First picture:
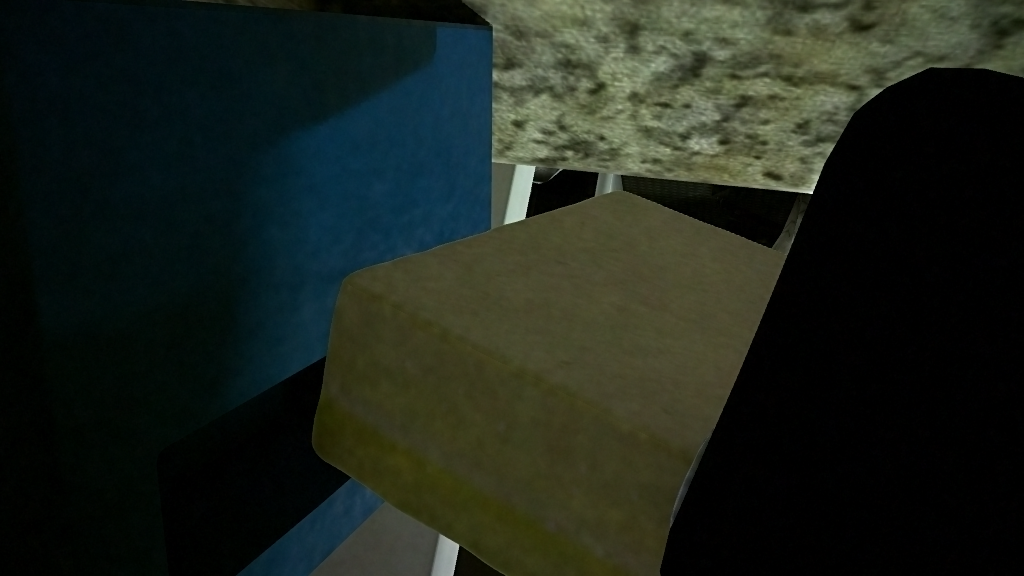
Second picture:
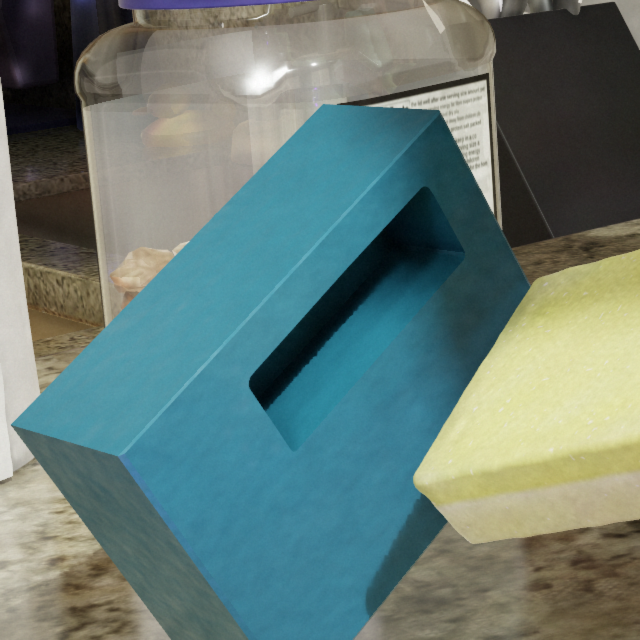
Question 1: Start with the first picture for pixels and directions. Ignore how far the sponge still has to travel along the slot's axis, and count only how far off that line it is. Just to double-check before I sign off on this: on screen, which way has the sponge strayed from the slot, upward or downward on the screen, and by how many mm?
Upward, 23 mm
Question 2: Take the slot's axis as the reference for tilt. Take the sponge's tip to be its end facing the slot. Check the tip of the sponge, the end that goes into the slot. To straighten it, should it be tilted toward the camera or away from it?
Toward the camera
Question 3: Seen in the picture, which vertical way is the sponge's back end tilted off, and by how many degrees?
Down, 18°
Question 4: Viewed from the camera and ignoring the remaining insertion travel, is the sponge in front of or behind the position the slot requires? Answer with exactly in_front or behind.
in_front
